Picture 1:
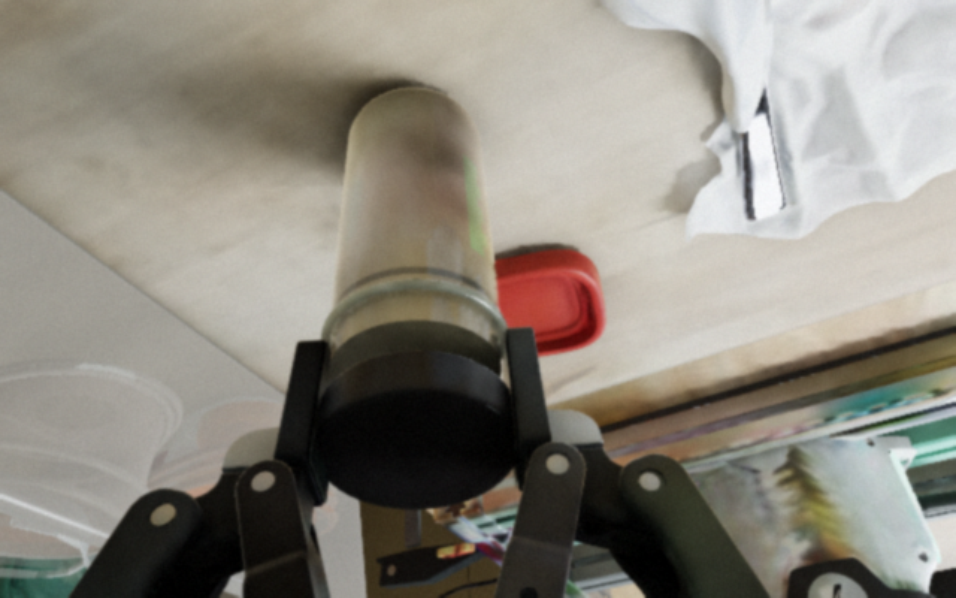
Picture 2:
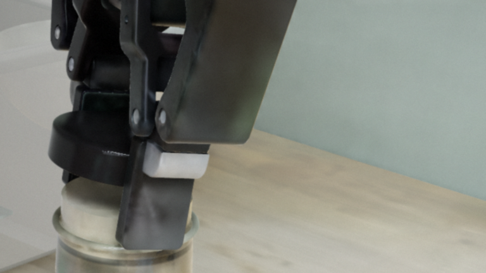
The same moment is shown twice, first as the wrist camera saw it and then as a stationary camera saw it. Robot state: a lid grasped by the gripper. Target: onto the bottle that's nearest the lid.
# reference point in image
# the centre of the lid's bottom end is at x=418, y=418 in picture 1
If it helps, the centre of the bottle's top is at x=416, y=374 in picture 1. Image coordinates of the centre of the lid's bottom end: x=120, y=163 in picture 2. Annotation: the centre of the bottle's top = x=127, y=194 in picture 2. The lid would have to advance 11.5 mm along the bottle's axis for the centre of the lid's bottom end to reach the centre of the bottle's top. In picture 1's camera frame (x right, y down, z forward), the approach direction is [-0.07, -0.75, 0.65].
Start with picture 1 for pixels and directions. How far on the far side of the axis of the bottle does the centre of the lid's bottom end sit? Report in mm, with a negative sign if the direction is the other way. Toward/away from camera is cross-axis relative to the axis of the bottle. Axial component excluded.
3

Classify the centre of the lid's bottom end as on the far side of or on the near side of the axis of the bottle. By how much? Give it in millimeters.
3 mm to the far side

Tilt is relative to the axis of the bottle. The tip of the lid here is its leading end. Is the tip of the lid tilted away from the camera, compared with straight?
Yes
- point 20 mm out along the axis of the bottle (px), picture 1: x=416, y=442
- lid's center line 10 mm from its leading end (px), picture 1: x=418, y=451
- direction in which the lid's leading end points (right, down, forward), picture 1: [-0.06, -0.66, 0.75]
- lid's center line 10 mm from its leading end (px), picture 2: x=125, y=136
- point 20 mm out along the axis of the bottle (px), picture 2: x=129, y=139
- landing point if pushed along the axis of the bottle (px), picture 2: x=119, y=195
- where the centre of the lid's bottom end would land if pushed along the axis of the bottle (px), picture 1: x=418, y=380
